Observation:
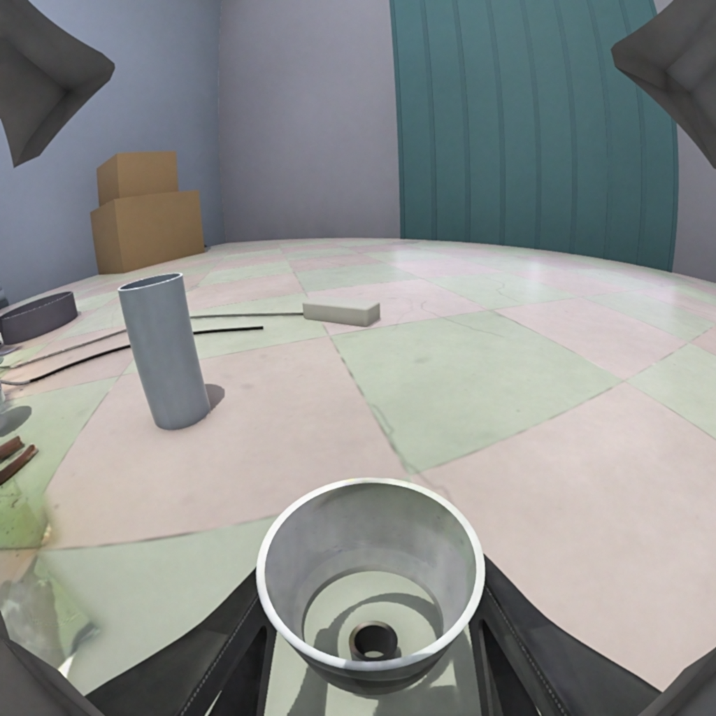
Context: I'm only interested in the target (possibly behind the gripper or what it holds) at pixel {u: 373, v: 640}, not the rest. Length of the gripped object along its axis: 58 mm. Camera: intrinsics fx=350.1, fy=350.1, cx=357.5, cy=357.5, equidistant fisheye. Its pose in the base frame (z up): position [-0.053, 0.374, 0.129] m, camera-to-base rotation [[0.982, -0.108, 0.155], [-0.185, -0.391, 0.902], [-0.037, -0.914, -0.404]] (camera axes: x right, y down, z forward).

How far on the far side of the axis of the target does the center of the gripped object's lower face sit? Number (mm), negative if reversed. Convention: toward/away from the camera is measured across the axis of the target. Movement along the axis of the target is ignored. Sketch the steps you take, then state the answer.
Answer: Bottom at [372, 627], target at [373, 640]
Gap along the axis ≈ 3.9 mm
Pushed straight on, it lands at [372, 631]
Its miss has a component of 9.0 px away from the camera
Scale that way ≈ 2.29 px/mm
Offset = 9.0 / 2.29 = 3.9 mm
Answer: +3.9

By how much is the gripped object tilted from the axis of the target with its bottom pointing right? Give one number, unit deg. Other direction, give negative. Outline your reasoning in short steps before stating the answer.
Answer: Bottom at [372, 627]
50 mm back along its center line: [370, 574]
If it were straight, that would be at [371, 559]
The difference has a component of 1.0 px left
At about 3.94 px/mm, that's 1.0 / 3.94 = 0.3 mm
Its upper end leans asin(0.3 / 50) = 0° that way
Answer: 0

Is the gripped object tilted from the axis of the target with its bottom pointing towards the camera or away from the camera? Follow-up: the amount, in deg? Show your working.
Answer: If it were straight, the gripped object would be seen about 22° from end-on
It's seen about 16° from end-on
Its upper end leans 22 - 16 = 6° towards the camera, so its bottom points away from the camera
Answer: 6° away

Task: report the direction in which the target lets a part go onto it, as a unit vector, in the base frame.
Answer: [0.00, 0.00, -1.00]

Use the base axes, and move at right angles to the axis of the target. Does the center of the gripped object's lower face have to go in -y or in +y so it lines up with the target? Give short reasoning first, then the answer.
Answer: Move right ≈ 0.1 mm, along [0.98, -0.19, 0.00]
Move away from the camera ≈ -3.9 mm, along [0.19, 0.98, 0.00]
y: 0.1 × -0.19 + -3.9 × 0.98 = -3.8 mm
Answer: -y

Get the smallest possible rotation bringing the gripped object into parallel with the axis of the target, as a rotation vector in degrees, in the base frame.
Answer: [-5, 1, 0]

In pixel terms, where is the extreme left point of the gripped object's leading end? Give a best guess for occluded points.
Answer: [299, 626]

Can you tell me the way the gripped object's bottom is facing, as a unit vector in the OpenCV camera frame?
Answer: [0.04, 0.87, 0.49]

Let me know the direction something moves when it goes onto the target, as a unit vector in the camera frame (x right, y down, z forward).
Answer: [0.04, 0.91, 0.40]
